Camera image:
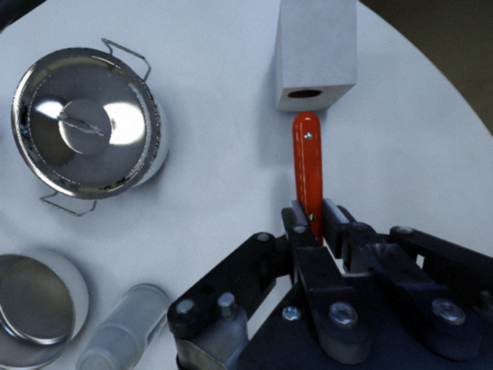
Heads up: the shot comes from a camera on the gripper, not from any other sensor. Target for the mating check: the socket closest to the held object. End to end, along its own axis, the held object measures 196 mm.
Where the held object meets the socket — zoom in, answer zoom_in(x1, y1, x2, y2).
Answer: zoom_in(220, 50, 390, 220)
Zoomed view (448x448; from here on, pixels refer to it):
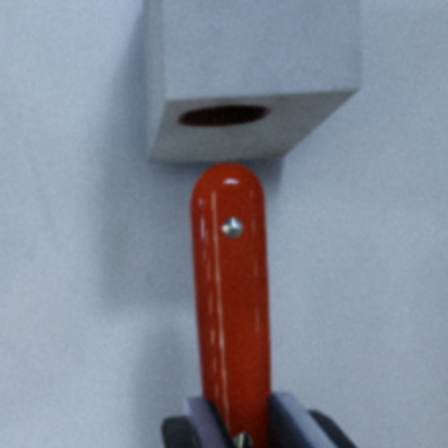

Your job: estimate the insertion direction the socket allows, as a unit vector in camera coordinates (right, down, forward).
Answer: [-0.04, -1.00, -0.06]

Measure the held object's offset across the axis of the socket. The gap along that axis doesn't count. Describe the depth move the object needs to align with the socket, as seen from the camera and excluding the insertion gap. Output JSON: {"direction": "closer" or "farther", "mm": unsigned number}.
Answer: {"direction": "farther", "mm": 3}

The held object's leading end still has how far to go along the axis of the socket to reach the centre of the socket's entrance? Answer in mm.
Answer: 12 mm

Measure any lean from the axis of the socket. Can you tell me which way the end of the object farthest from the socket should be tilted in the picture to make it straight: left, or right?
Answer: Left

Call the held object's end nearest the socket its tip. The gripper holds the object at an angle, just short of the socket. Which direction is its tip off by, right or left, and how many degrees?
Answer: Left, 2 degrees

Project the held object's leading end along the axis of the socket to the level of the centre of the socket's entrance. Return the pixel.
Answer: [223, 112]

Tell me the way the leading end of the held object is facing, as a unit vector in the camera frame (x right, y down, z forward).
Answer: [-0.05, -1.00, -0.01]

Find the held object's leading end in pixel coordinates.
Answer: [224, 163]
